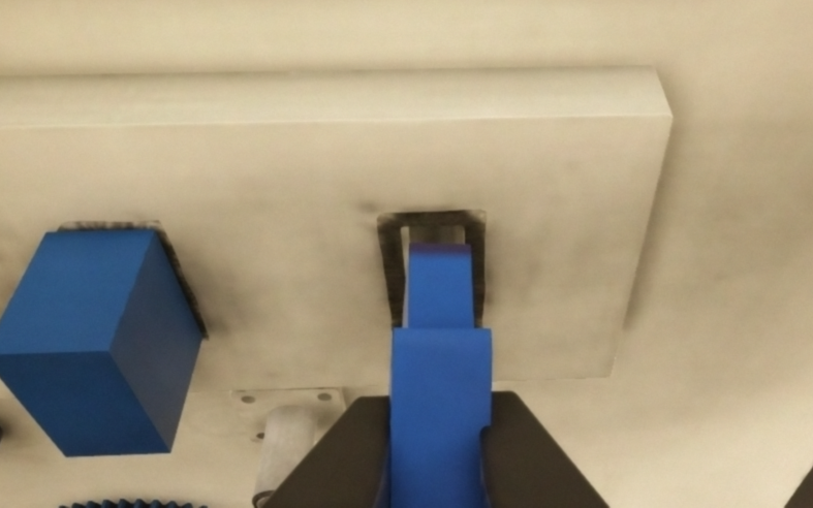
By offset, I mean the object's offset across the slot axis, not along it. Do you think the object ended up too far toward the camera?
Yes

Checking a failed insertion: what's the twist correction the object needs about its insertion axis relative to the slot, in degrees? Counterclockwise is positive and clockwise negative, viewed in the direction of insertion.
6°

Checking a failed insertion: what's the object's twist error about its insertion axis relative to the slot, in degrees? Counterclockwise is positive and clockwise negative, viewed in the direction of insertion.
-6°

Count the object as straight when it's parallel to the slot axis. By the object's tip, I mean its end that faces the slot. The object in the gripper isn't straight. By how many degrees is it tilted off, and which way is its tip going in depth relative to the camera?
12°, tip toward the camera

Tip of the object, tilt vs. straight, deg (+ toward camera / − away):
12°

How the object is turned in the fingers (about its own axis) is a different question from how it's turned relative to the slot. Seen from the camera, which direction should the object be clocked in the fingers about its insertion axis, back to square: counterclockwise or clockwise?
counterclockwise

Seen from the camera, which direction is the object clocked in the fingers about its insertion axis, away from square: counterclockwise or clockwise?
clockwise
